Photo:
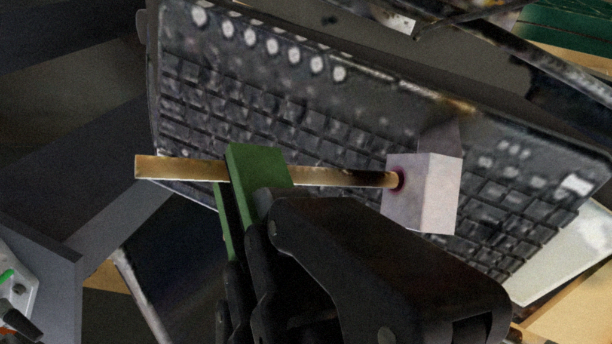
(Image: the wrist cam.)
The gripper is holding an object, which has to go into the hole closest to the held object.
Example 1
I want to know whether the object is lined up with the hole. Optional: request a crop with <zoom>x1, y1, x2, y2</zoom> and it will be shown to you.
<zoom>310, 100, 420, 210</zoom>
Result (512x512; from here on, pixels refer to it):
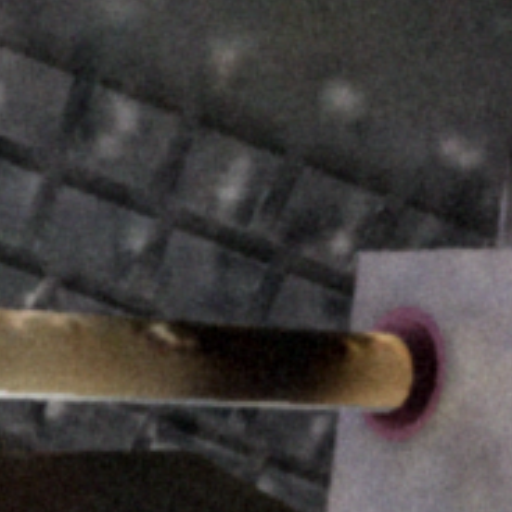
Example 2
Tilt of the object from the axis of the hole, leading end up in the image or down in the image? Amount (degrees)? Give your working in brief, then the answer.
Leading end at [386, 372]
30 mm back along its center line: [169, 361]
If it were straight, that would be at [160, 337]
The difference has a component of 22.8 px down in the image
At about 9.42 px/mm, that's 22.8 / 9.42 = 2.4 mm
Its tail end leans asin(2.4 / 30) = 5° that way, so its leading end points up in the image
So: 5° up
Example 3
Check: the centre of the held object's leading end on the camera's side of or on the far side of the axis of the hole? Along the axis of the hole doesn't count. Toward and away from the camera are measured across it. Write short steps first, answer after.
Leading end at [386, 372], hole at [399, 373]
Gap along the axis ≈ 4.1 mm
Pushed straight in, it lands at [415, 377]
Its miss has a component of 16.0 px towards the camera
Scale that way ≈ 5.56 px/mm
Offset = 16.0 / 5.56 = 2.9 mm
So: camera's side
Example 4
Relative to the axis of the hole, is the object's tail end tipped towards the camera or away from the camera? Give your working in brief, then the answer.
If it were straight, the object would be seen about 52° from end-on
It's seen about 48° from end-on
Its tail end leans 52 - 48 = 4° towards the camera, so its leading end points away from the camera
So: towards
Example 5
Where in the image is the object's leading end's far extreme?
[360, 368]
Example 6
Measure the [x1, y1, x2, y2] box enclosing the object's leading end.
[360, 334, 414, 411]
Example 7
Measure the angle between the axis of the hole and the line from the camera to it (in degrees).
52
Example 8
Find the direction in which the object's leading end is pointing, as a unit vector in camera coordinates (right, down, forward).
[0.87, 0.05, 0.48]
